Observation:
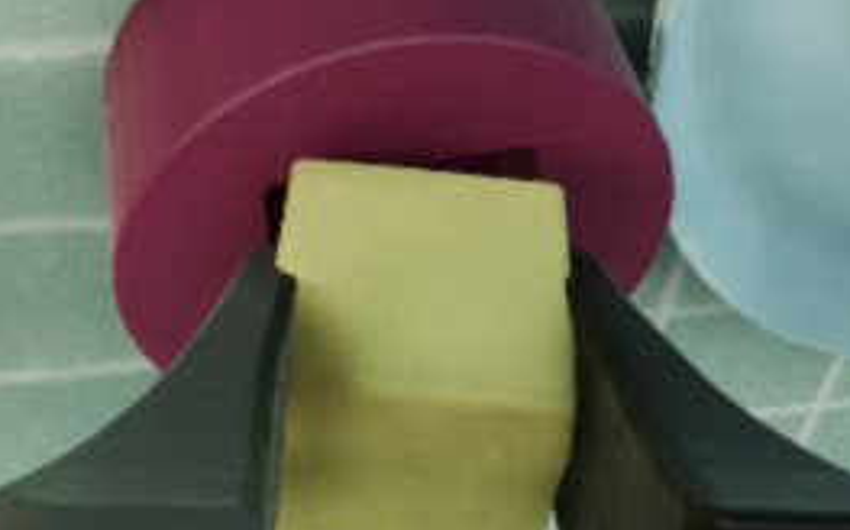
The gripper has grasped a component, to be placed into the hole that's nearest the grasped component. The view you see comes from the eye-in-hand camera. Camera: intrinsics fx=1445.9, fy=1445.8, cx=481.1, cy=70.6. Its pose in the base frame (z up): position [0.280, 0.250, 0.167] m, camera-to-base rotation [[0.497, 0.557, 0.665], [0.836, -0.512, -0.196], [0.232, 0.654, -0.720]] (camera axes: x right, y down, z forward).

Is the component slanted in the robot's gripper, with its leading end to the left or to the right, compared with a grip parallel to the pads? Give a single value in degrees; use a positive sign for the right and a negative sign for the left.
5

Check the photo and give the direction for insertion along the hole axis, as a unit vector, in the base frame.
[0.00, 0.00, -1.00]

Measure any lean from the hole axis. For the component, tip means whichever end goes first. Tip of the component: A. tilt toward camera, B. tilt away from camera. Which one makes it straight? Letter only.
A

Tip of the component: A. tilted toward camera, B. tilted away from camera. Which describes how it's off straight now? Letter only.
B

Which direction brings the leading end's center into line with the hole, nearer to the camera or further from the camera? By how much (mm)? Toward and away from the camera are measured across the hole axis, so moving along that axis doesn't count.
further, 7 mm

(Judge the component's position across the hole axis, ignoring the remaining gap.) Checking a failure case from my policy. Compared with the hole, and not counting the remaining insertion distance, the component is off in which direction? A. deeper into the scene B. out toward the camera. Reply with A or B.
B

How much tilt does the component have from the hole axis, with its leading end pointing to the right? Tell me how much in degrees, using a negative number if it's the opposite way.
14

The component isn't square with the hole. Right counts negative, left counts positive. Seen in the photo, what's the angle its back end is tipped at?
14°

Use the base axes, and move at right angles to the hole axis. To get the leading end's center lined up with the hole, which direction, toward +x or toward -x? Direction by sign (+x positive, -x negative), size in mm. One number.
6

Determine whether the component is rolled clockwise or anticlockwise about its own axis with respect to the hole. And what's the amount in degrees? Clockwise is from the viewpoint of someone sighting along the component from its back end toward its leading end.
clockwise, 5 degrees

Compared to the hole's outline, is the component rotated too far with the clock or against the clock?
with

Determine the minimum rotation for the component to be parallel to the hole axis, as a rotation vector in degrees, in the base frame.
[-12, 9, 0]

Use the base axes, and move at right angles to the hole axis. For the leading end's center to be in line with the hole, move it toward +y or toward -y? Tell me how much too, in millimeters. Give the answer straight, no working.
-y, 4 mm
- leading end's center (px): (418, 262)
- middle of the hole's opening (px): (405, 255)
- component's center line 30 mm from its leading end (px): (404, 455)
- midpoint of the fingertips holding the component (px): (415, 313)
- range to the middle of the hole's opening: 20.3 cm
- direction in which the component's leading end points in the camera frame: [0.02, -0.65, 0.76]
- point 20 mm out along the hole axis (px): (435, 371)
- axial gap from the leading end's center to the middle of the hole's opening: 8 mm
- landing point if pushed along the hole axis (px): (407, 221)
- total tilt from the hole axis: 15 degrees
